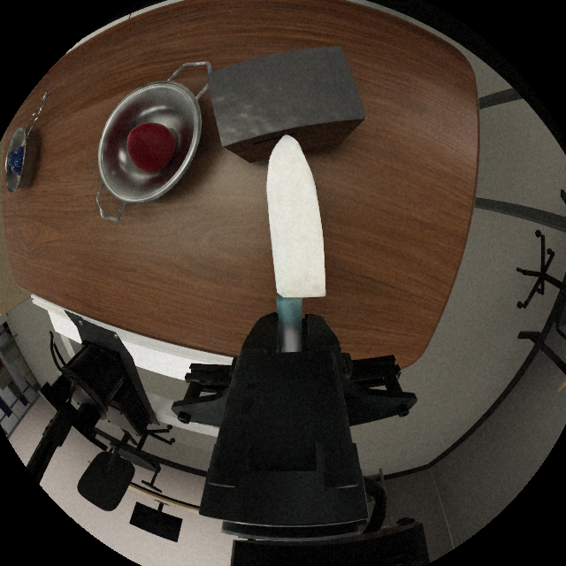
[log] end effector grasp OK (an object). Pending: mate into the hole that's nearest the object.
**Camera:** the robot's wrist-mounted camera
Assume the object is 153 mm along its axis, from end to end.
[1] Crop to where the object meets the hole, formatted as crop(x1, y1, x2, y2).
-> crop(190, 90, 390, 290)
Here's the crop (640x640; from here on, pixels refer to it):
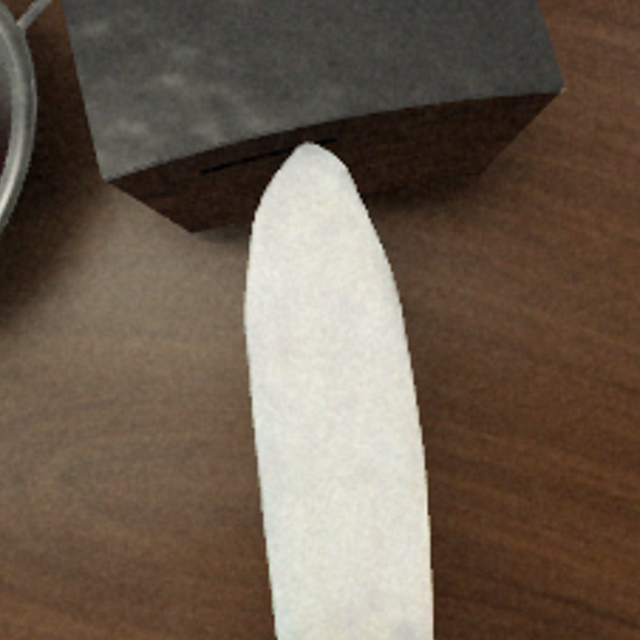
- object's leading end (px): (309, 143)
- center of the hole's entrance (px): (267, 155)
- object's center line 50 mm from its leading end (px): (330, 464)
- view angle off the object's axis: 74°
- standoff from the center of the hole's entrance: 2.2 mm
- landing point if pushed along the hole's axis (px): (306, 130)
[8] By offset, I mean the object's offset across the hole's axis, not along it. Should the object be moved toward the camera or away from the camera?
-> away from the camera
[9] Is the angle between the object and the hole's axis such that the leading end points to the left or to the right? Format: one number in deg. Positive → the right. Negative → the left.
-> 9
